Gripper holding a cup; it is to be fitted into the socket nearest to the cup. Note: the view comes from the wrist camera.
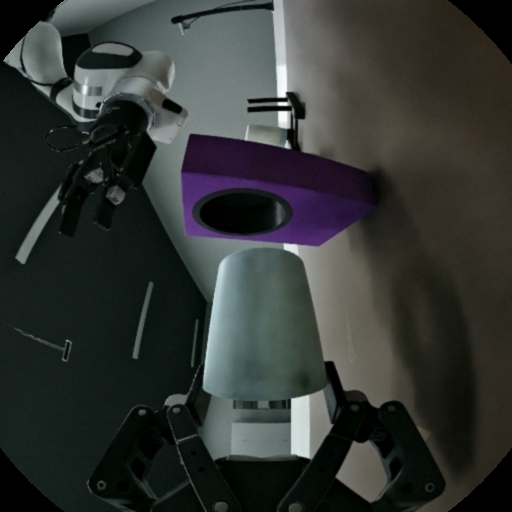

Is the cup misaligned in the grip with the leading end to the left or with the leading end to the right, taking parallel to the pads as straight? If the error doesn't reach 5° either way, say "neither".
neither

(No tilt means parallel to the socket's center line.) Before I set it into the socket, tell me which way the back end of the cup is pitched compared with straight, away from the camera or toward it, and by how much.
Toward the camera by 6°

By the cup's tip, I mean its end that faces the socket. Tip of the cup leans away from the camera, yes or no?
Yes

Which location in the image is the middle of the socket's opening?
[242, 216]

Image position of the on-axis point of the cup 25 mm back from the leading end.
[262, 297]

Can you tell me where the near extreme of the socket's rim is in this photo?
[240, 192]

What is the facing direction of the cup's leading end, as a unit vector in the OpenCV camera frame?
[-0.02, -0.92, 0.39]

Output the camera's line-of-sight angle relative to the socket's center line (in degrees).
62

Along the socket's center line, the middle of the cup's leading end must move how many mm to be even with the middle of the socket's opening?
35.7 mm

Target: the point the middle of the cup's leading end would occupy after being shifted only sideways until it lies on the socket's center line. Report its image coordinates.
[242, 262]

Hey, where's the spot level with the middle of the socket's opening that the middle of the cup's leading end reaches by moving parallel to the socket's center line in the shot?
[260, 216]
